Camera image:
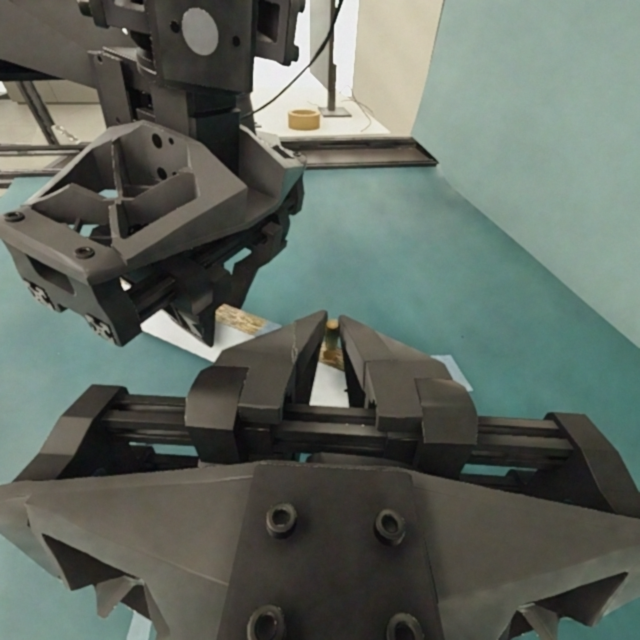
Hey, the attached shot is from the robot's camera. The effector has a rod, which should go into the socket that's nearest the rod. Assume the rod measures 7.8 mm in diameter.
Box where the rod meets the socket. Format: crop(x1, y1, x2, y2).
crop(280, 280, 380, 380)
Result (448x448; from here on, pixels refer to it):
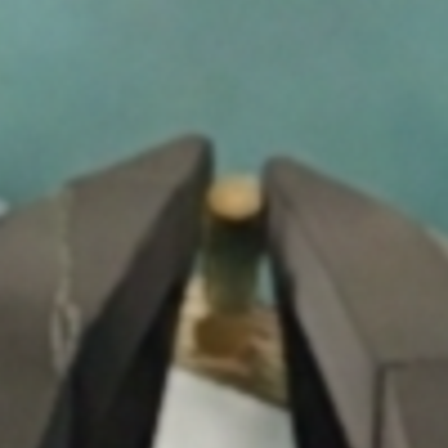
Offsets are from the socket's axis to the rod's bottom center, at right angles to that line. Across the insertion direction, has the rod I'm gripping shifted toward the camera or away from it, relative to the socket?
It has shifted away from the camera.
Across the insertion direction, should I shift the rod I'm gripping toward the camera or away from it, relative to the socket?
I should shift it toward the camera.
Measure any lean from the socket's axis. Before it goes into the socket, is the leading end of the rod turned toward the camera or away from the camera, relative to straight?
away
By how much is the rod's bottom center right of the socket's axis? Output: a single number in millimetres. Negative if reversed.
0.6
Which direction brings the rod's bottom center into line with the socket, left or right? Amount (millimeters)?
left, 0.6 mm
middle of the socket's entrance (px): [221, 335]
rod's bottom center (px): [228, 299]
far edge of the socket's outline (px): [223, 311]
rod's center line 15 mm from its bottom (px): [233, 239]
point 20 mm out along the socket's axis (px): [228, 231]
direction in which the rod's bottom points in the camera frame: [-0.01, 0.57, 0.82]
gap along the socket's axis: 3.4 mm
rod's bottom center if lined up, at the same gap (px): [222, 318]
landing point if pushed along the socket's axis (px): [226, 316]
